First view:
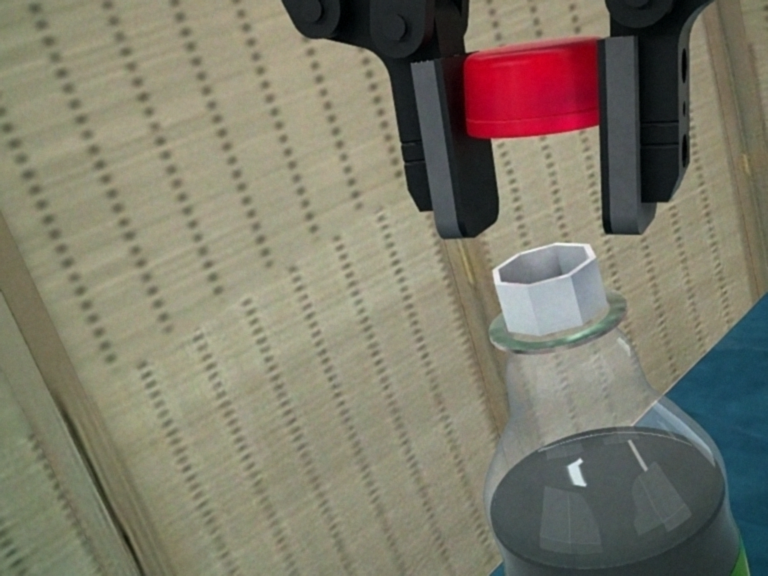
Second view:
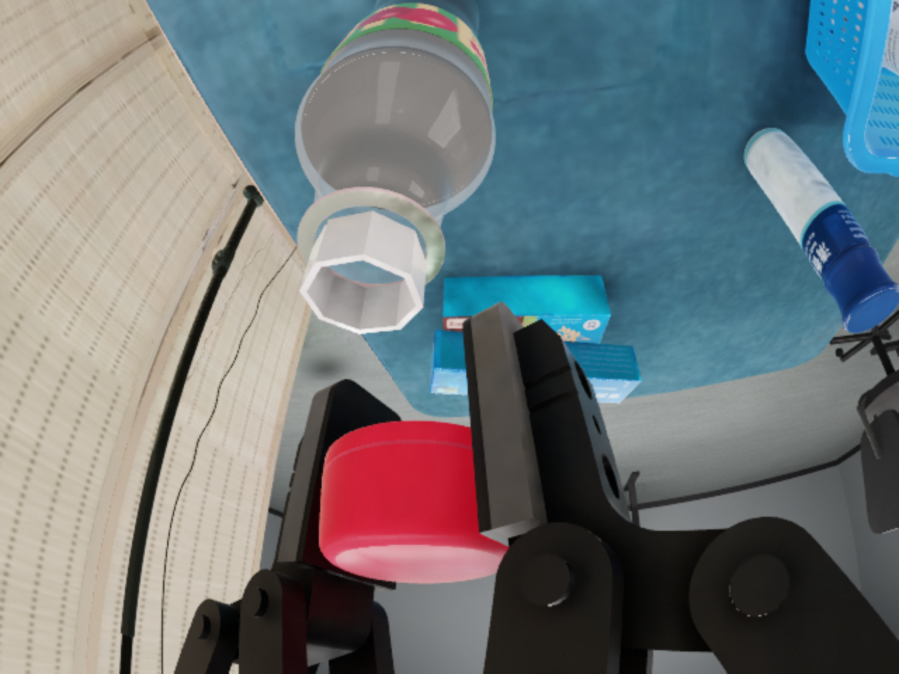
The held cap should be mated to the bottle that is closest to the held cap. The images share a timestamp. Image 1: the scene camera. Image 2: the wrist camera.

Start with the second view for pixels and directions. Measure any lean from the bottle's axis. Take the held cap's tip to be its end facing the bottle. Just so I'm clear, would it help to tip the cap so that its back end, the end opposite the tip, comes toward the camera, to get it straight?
No
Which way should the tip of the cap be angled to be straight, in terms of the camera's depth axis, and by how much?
Toward the camera, 10°
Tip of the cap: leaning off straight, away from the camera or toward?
Away
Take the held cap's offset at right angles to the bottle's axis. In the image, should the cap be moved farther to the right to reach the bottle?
No
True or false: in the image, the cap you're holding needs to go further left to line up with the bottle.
True
